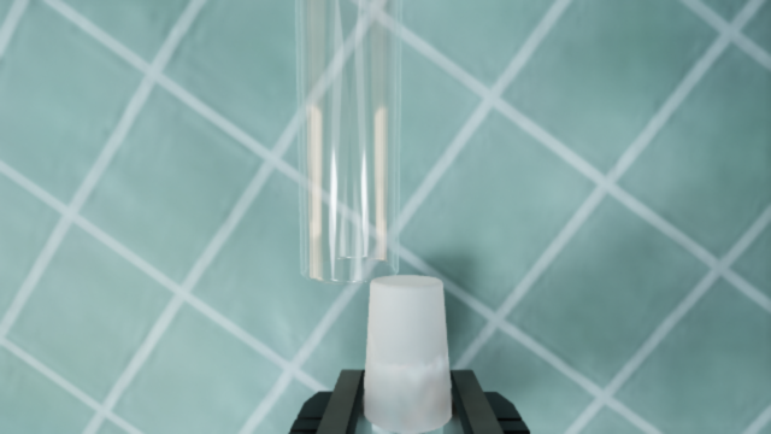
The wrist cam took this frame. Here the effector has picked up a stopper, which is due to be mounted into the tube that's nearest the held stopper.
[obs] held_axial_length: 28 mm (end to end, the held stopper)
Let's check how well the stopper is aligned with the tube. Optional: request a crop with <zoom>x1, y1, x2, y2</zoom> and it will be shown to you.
<zoom>240, 84, 590, 434</zoom>
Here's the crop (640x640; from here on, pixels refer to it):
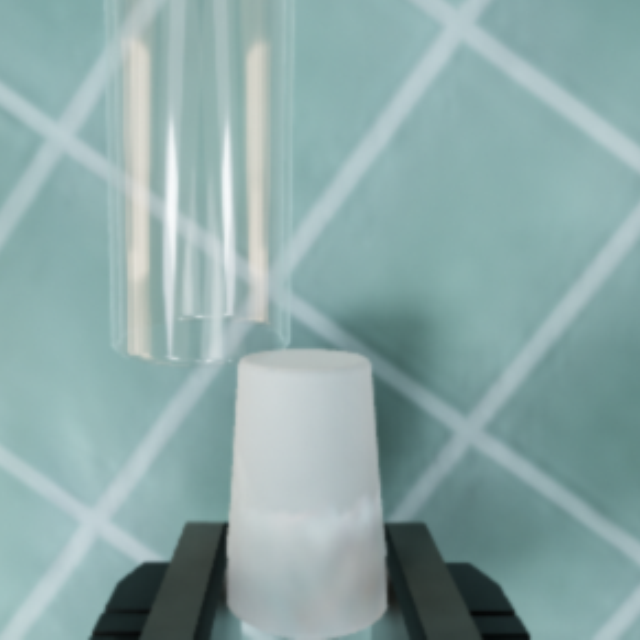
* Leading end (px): (304, 357)
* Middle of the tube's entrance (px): (201, 340)
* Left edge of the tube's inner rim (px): (120, 340)
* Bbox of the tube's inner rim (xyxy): [119, 321, 282, 365]
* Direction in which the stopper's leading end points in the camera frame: [-0.01, -1.00, 0.02]
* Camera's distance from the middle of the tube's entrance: 7.3 cm
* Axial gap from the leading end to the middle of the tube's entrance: 3.3 mm
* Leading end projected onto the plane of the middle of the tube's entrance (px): (304, 330)
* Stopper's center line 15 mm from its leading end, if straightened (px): (302, 475)
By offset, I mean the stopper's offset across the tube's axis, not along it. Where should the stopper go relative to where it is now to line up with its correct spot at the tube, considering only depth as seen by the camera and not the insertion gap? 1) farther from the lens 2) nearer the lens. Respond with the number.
2
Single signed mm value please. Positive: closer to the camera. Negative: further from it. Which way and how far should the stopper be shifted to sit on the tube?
4.7
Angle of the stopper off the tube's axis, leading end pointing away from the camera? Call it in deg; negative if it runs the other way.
+8
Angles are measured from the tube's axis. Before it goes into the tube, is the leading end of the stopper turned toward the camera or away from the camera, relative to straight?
away
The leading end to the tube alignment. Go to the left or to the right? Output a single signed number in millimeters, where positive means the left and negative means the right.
+11.9
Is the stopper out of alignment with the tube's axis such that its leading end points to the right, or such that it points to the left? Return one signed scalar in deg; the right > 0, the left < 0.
-1
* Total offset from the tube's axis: 12.8 mm
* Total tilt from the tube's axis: 8°
